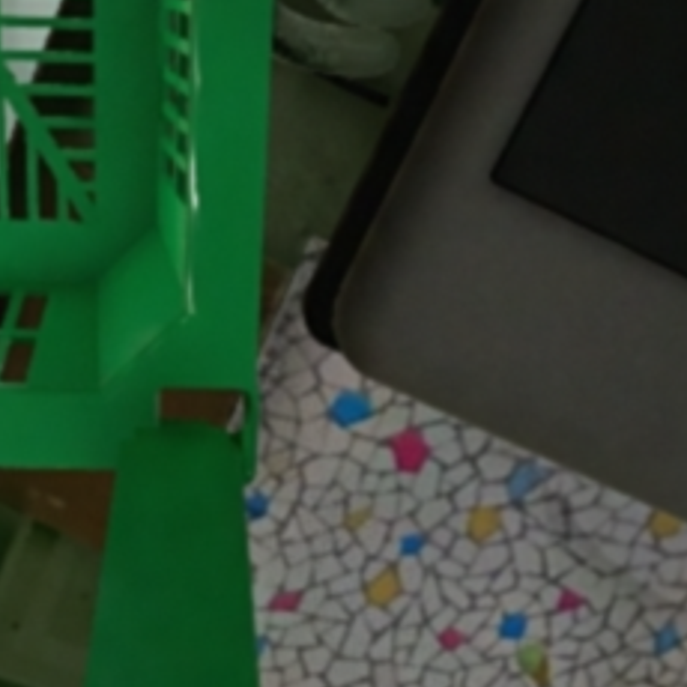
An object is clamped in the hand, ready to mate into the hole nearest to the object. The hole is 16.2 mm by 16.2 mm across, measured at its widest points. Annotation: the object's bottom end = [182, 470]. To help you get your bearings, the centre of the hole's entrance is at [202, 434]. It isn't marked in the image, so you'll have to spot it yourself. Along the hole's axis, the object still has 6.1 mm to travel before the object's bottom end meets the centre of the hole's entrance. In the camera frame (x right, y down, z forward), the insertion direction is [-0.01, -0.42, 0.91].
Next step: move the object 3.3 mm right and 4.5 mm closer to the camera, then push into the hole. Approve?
Yes. It's already straight, so go ahead.
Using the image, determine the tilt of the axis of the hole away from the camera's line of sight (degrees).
18°
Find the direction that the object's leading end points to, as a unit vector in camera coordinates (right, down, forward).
[-0.01, -0.44, 0.90]
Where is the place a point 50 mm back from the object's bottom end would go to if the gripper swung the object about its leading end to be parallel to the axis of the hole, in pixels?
[177, 597]
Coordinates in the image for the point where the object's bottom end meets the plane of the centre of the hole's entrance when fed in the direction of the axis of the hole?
[182, 458]
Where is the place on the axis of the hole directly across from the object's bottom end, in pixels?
[202, 445]
